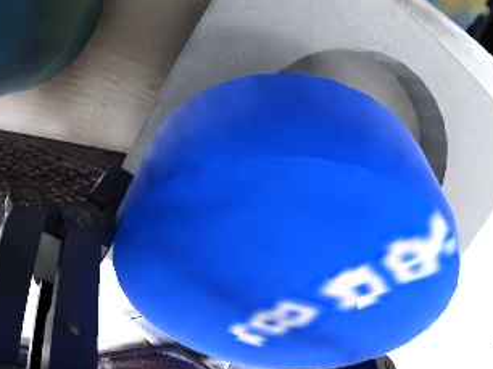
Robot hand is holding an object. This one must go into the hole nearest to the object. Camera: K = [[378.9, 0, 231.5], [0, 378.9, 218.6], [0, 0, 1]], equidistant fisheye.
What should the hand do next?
Tilt the object's rear end 14° right and 20° up in the image, pivoting on its leading end. Move the object 27.0 mm right and 3.2 mm up in the image. Then slide it straight in.
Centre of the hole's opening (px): (350, 171)
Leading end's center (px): (284, 211)
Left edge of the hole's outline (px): (226, 175)
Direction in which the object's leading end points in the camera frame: [0.13, -0.69, 0.71]
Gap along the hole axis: 20.9 mm
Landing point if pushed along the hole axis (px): (266, 183)
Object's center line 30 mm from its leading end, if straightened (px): (324, 275)
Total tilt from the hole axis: 25°
